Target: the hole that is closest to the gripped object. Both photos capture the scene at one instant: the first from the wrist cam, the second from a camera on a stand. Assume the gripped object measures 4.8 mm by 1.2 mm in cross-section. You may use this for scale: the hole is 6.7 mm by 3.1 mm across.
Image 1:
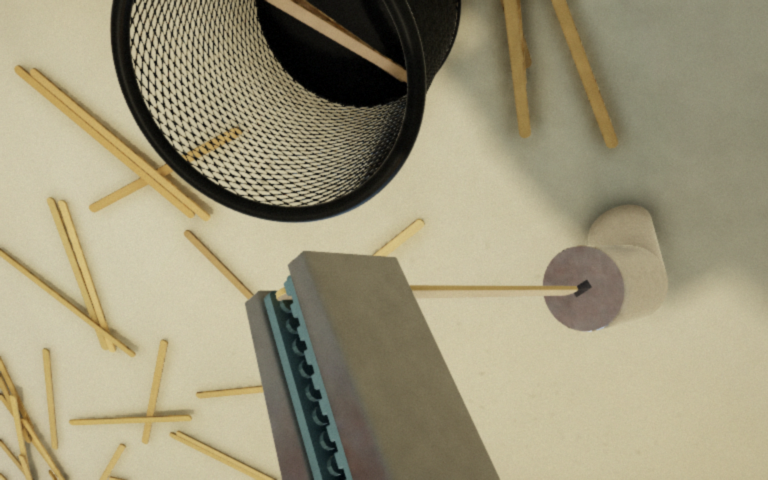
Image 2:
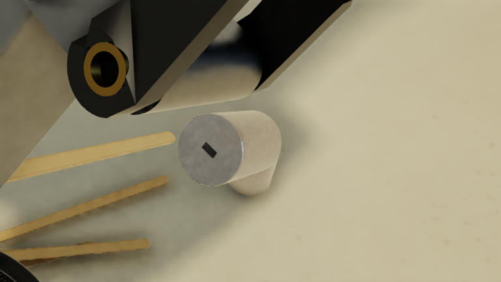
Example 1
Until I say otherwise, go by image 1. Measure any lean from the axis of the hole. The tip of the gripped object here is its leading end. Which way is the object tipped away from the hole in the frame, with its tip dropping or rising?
dropping
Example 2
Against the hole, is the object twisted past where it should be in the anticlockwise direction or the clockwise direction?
clockwise
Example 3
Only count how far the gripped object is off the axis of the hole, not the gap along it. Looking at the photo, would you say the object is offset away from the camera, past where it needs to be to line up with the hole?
No
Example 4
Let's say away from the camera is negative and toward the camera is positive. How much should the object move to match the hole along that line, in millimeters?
-7.5 mm
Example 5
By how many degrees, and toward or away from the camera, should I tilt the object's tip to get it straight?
1.9 degrees, away from the camera.
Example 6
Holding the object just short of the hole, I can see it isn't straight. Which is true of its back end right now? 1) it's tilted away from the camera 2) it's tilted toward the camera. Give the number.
1
